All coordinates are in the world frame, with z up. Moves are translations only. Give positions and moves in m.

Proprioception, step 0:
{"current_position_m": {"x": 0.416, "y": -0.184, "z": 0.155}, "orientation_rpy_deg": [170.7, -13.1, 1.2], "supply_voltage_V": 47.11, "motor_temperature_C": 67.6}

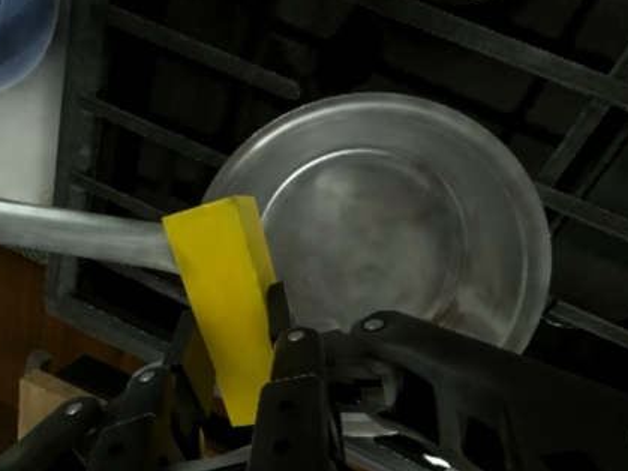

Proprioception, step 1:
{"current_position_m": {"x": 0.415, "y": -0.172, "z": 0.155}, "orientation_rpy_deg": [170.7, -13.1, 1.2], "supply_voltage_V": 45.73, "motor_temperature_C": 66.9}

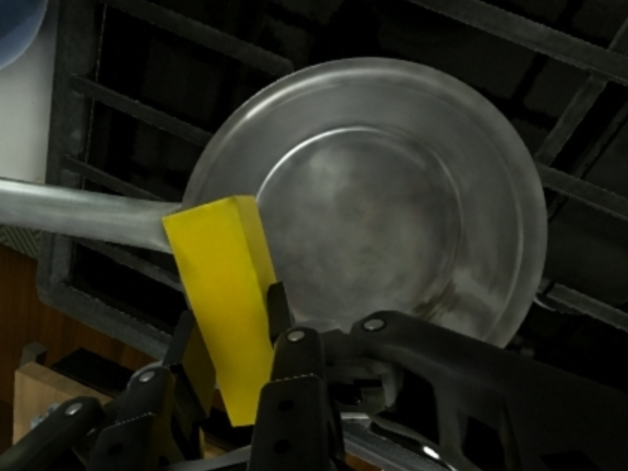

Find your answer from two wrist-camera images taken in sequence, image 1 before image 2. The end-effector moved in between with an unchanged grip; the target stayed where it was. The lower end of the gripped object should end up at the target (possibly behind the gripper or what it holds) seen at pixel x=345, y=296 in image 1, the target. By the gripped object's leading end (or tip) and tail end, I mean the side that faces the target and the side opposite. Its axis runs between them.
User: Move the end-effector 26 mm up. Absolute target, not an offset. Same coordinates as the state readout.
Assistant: {"x": 0.415, "y": -0.172, "z": 0.181}
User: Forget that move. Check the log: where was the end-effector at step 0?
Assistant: {"x": 0.416, "y": -0.184, "z": 0.155}
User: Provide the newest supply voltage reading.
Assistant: 45.73 V
